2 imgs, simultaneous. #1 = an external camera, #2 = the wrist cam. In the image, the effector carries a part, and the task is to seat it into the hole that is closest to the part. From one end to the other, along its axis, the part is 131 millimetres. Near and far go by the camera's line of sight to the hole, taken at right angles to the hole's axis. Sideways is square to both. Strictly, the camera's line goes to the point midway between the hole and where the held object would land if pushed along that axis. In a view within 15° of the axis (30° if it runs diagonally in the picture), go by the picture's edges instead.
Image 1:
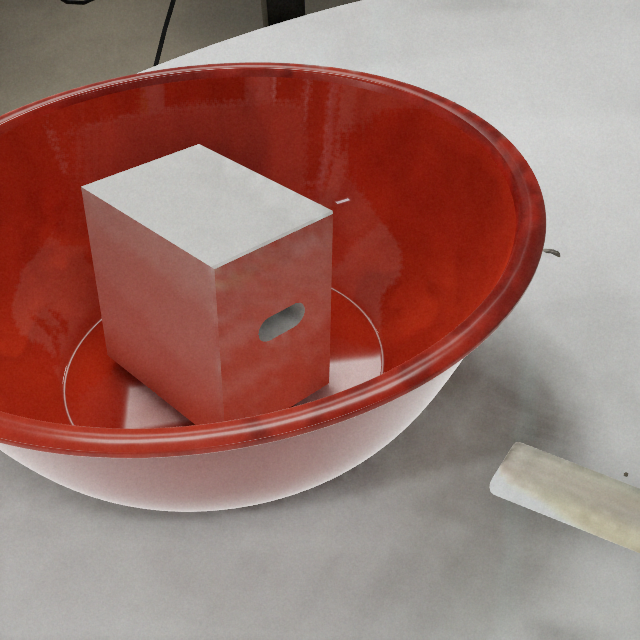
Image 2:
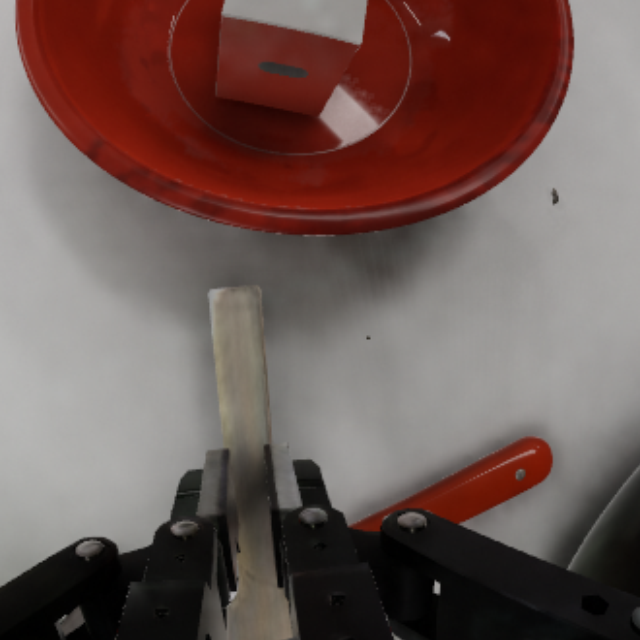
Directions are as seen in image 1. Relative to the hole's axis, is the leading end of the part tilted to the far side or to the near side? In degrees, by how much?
near side, 9°

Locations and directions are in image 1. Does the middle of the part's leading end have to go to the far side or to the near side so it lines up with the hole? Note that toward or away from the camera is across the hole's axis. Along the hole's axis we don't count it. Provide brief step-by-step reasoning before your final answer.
Image 1: leading end at (501, 465), hole at (282, 322)
Image 2: leading end at (234, 287), hole at (283, 70)
Let g be the gap along the axis, d the offset away from image 1's camera, and s the offset downward in image 1
s ≈ 0.9 mm
In image 1 it looks 50.5 mm out along the axis: 0.8 g + 0.61 d = 50.5
In image 2 it looks -2.6 mm across the axis (right is positive): 0.63 d - 0.77 s = -2.6
Solving: g = 65.4 mm, d = -3.0 mm
=> far side

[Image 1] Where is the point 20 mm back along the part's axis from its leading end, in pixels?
(604, 505)

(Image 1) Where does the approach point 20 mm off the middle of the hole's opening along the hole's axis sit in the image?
(342, 359)

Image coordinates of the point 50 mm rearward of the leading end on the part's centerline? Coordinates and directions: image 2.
(251, 473)

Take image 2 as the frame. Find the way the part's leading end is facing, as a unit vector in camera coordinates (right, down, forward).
[-0.09, -1.00, -0.04]

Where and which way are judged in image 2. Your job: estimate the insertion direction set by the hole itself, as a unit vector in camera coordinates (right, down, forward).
[0.16, -0.99, -0.02]

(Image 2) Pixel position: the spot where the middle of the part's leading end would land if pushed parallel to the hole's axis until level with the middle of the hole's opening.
(275, 65)

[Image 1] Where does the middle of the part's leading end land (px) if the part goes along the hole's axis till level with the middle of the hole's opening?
(273, 321)
